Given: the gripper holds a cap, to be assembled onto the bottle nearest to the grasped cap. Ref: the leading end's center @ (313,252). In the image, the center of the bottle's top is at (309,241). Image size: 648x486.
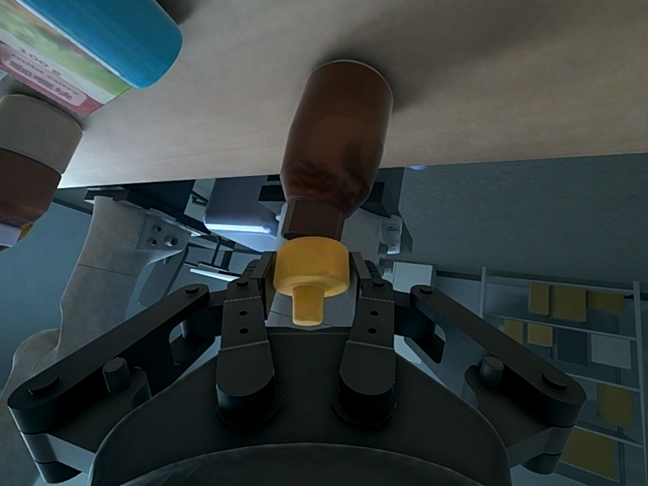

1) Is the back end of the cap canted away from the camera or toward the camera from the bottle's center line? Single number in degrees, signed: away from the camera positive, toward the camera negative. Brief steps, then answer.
If it were straight, the cap would be seen about 79° from end-on
It's seen about 65° from end-on
Its back end leans 79 - 65 = 14° toward the camera, so its leading end points away from the camera
Final answer: -14
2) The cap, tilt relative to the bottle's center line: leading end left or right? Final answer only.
Left
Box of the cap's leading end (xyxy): [277, 235, 348, 265]
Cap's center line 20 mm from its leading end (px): (312,285)
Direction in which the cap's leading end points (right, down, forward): [-0.01, -0.89, 0.45]
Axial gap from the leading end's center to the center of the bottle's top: 6.1 mm
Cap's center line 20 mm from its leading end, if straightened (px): (305,286)
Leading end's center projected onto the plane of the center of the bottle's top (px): (315,241)
